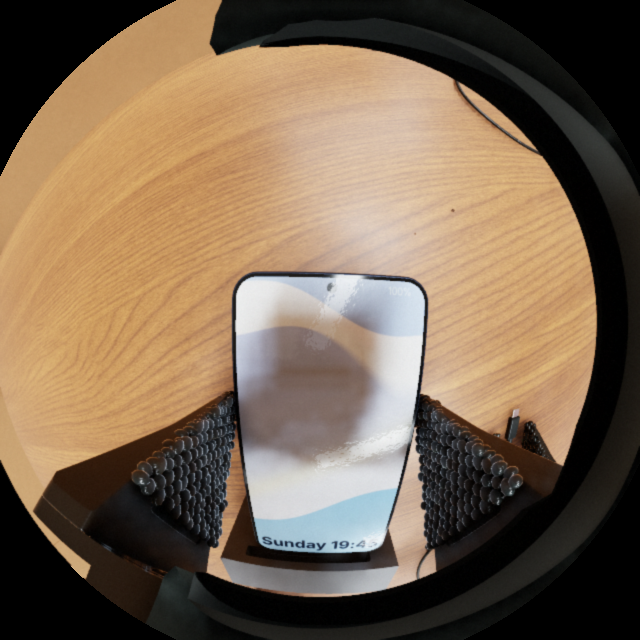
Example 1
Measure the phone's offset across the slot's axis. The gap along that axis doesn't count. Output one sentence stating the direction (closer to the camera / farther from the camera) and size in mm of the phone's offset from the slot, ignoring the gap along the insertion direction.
The phone is 5 mm farther from the camera.

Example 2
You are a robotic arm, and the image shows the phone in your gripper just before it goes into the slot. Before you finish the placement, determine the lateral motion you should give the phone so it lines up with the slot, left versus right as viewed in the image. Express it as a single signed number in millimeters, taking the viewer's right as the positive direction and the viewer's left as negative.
-7 mm

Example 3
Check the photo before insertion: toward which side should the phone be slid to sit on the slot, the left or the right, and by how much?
The left, 7 mm
